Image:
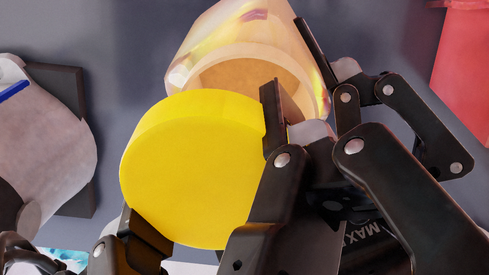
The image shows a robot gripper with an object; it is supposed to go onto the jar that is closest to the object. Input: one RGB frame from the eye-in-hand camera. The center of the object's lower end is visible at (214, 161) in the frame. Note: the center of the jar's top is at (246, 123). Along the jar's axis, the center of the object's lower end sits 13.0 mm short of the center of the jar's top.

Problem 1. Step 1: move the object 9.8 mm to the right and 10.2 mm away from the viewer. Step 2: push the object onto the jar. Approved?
No. That move goes the wrong way. Tilt the object's tail end 5° toward the viewer, pivoting on its leading end. Shift the object 9.8 mm to the right and 10.2 mm toward the viewer. Then slide it straight on.
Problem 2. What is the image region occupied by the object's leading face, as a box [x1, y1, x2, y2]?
[131, 88, 297, 219]
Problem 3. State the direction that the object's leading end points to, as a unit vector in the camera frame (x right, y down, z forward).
[0.05, -0.57, 0.82]
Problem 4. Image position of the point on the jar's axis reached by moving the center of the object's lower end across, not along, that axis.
(245, 141)
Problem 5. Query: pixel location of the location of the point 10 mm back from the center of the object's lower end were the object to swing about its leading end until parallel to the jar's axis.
(210, 178)
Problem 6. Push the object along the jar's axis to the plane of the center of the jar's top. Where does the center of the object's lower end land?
(217, 143)
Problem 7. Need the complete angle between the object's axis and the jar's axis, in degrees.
5
